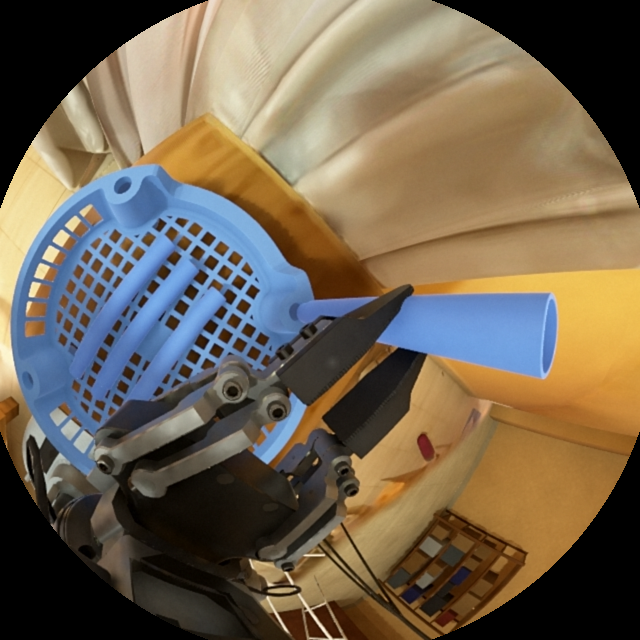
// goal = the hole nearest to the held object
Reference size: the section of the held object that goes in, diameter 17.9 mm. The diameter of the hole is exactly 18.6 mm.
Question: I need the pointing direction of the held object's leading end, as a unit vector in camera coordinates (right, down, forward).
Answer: [-0.37, -0.06, 0.93]
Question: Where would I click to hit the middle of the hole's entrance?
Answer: (298, 312)
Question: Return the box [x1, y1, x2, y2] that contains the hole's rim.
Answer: [289, 302, 307, 321]
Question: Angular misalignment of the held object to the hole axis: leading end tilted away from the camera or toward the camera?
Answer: Away
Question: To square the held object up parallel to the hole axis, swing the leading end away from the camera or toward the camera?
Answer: Toward
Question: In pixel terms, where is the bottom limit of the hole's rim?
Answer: (297, 321)
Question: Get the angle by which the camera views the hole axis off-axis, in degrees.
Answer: 22.2 degrees
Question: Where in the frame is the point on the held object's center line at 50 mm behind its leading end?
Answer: (329, 314)
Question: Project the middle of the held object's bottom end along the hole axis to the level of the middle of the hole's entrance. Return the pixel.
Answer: (300, 312)
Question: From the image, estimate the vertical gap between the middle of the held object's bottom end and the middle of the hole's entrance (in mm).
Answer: 13.4 mm
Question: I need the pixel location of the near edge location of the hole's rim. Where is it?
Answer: (289, 311)
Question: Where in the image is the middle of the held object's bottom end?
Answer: (306, 312)
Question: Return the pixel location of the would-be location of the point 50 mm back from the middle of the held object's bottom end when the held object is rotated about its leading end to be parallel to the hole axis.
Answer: (335, 314)
